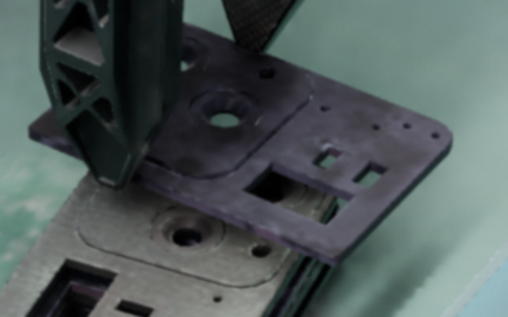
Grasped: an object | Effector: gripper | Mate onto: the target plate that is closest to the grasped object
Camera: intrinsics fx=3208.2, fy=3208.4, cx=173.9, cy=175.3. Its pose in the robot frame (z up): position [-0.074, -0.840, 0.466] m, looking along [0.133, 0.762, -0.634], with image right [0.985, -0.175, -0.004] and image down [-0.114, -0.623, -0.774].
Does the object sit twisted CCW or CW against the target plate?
It sits twisted 10° CW.
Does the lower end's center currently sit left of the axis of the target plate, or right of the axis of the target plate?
Right
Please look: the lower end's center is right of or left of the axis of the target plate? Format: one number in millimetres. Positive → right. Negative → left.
+7.5
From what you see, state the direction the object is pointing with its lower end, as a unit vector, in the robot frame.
[-0.02, -0.02, -1.00]
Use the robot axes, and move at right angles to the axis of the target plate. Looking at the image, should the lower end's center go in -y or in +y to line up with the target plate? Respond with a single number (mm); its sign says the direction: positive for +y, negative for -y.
-10.9
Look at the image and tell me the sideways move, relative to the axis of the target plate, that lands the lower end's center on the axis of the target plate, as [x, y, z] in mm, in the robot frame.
[-9.8, -10.9, 0.0]
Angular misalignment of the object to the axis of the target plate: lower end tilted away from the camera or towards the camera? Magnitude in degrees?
Towards, 1°
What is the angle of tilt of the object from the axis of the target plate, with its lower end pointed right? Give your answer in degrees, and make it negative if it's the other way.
-1
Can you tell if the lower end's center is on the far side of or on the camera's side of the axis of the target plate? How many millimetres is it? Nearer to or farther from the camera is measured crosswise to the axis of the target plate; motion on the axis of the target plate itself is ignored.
Far side, 12.6 mm
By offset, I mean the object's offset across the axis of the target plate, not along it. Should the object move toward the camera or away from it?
toward
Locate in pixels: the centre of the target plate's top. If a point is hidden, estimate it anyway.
(207, 203)
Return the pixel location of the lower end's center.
(244, 138)
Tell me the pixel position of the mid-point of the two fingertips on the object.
(171, 109)
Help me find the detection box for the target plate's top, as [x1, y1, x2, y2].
[78, 127, 333, 284]
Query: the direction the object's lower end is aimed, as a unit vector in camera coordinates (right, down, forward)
[-0.01, 0.79, 0.62]
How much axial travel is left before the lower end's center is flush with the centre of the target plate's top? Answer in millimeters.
7.1 mm
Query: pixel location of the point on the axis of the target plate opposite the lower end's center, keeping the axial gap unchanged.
(207, 176)
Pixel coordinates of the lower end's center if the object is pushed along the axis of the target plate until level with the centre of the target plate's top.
(244, 164)
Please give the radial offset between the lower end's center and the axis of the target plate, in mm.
14.7 mm
